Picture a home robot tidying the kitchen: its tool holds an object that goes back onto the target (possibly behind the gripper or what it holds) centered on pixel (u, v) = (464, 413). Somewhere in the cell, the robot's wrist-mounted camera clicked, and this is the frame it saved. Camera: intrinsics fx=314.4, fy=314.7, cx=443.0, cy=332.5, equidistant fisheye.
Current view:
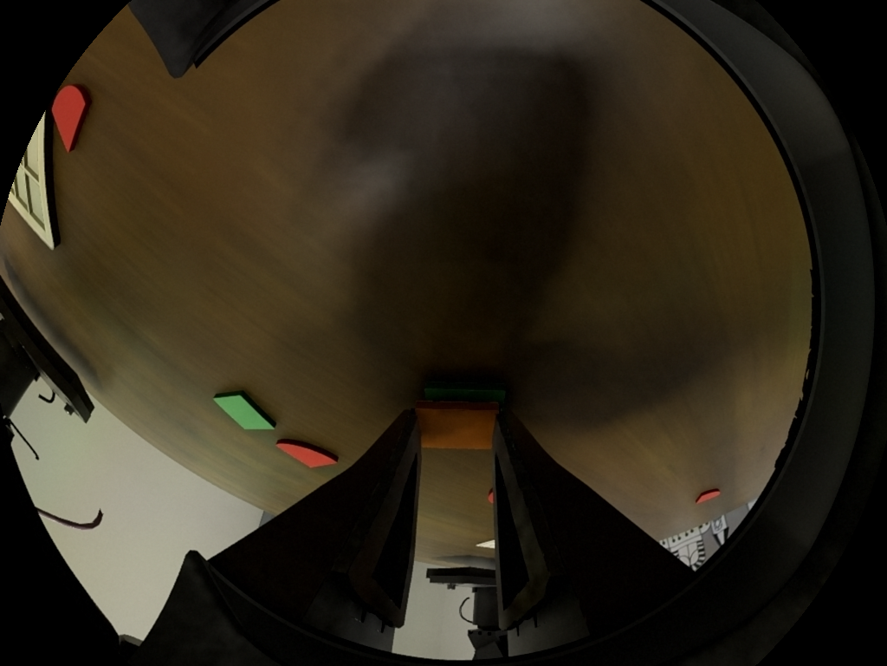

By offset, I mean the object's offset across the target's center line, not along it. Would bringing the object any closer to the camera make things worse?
No
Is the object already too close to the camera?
No
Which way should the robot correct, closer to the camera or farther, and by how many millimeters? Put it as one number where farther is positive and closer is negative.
-1.0 mm
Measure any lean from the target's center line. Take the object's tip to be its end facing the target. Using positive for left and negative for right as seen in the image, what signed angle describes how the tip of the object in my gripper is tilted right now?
1.5°
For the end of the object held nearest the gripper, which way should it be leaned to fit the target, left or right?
left
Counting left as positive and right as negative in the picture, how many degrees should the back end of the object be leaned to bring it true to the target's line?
1.5°
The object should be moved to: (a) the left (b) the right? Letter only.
b
